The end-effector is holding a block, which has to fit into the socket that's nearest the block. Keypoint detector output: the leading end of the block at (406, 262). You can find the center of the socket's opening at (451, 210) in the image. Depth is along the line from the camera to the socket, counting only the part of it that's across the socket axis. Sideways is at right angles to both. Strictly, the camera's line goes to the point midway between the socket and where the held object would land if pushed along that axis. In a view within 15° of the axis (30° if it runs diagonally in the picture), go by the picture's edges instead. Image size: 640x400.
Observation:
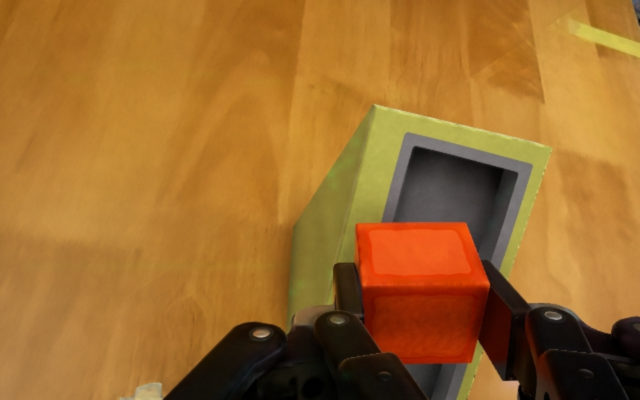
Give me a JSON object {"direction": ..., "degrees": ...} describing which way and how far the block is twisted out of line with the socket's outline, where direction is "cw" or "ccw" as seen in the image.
{"direction": "ccw", "degrees": 13}

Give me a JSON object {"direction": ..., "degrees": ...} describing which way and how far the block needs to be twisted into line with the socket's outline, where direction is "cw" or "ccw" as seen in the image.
{"direction": "cw", "degrees": 13}

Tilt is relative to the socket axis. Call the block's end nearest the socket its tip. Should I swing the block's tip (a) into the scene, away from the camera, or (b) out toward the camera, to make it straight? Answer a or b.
a

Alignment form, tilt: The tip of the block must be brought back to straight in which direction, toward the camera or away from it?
The tip must be brought back 24° away from the camera.

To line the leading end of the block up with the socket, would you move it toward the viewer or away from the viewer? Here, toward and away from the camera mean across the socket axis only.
Toward
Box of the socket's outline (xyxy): [384, 145, 520, 272]
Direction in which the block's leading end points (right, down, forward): [-0.02, -0.60, 0.80]
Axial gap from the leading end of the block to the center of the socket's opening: 21.7 mm
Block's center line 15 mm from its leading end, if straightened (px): (410, 278)
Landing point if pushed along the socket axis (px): (400, 243)
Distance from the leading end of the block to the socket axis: 23.3 mm
